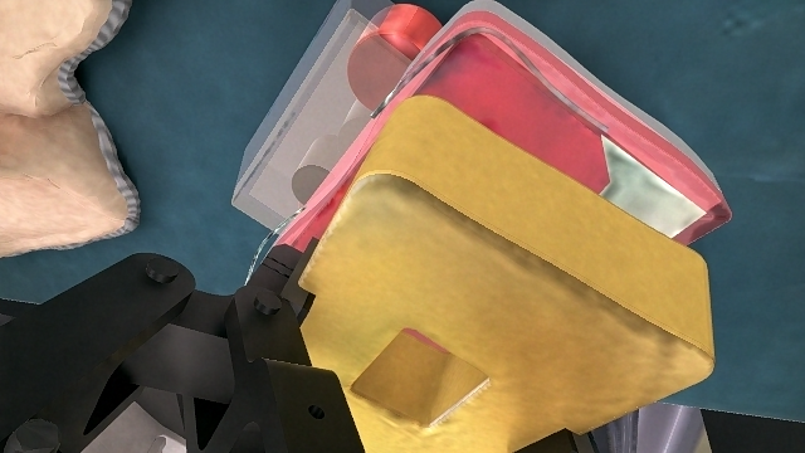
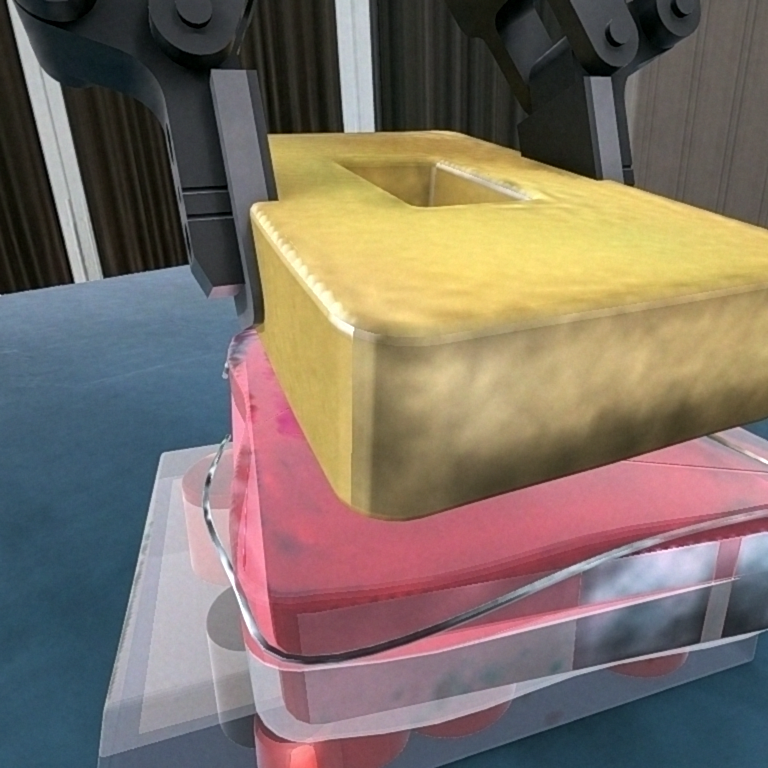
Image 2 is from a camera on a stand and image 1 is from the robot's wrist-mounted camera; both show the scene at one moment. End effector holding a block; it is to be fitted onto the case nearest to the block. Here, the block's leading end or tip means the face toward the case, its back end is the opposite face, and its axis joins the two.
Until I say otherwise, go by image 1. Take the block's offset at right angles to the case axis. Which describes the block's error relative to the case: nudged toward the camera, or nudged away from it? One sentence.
It's nudged toward the camera.
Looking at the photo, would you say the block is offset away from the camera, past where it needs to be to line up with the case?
No
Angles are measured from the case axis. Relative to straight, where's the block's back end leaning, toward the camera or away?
It's leaning away from the camera.
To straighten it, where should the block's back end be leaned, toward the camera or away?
It should be leaned toward the camera.
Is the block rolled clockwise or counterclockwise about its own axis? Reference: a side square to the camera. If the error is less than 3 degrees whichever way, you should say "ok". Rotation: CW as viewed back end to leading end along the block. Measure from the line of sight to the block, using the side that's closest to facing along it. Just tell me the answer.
clockwise
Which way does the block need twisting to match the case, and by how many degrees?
Clockwise, 8°
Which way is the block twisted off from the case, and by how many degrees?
Counterclockwise, 8°
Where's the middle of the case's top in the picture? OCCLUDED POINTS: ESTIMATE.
(445, 269)
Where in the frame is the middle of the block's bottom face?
(439, 305)
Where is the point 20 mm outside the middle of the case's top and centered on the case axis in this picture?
(434, 317)
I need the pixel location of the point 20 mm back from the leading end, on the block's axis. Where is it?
(419, 370)
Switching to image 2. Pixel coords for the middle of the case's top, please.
(423, 375)
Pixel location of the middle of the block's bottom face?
(421, 301)
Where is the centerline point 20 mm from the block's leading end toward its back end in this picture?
(428, 204)
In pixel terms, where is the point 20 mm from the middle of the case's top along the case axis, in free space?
(421, 284)
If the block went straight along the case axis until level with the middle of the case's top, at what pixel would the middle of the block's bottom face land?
(422, 374)
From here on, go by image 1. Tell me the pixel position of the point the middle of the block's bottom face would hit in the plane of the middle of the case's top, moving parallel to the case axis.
(447, 267)
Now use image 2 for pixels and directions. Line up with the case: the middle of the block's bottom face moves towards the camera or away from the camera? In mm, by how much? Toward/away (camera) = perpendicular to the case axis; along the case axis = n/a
towards, 1.0 mm
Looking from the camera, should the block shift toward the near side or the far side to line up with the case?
Near side
